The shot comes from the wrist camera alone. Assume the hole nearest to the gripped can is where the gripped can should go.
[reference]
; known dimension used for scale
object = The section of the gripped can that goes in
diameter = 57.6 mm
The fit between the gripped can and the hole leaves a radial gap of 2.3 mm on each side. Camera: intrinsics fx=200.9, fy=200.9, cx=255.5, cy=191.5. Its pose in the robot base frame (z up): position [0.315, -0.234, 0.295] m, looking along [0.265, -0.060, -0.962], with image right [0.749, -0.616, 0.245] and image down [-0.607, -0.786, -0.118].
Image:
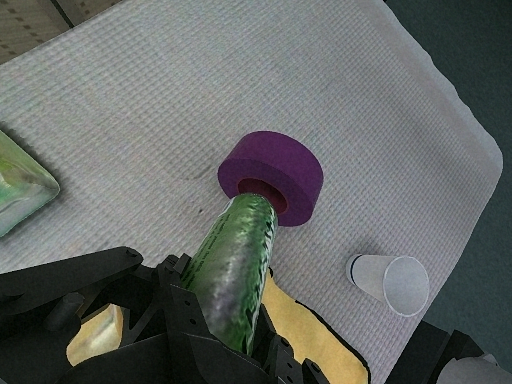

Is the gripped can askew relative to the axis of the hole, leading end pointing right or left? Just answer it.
Left
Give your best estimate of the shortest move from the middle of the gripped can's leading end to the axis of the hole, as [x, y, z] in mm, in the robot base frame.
[-1.1, -1.7, -4.8]
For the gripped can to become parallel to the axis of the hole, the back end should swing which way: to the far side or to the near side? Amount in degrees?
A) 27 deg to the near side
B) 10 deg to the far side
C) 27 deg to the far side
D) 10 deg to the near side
C
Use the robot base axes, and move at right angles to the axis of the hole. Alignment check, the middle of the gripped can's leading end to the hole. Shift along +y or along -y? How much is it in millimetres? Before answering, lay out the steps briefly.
Move right ≈ 0.3 mm, along [0.35, -0.92, 0.19]
Move to the far side ≈ 5.2 mm, along [-0.22, -0.28, -0.93]
y: 0.3 × -0.92 + 5.2 × -0.28 = -1.7 mm
Answer: -y, 1.7 mm
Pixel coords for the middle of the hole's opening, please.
[261, 197]
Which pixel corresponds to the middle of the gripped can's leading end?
[252, 213]
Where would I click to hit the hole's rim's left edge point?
[238, 184]
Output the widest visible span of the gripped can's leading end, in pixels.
48 px
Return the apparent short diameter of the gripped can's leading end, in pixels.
39 px
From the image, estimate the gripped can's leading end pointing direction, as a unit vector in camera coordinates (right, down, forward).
[0.22, -0.48, 0.85]
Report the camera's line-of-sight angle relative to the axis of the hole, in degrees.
59 deg
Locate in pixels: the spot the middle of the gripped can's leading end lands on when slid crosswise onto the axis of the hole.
[251, 215]
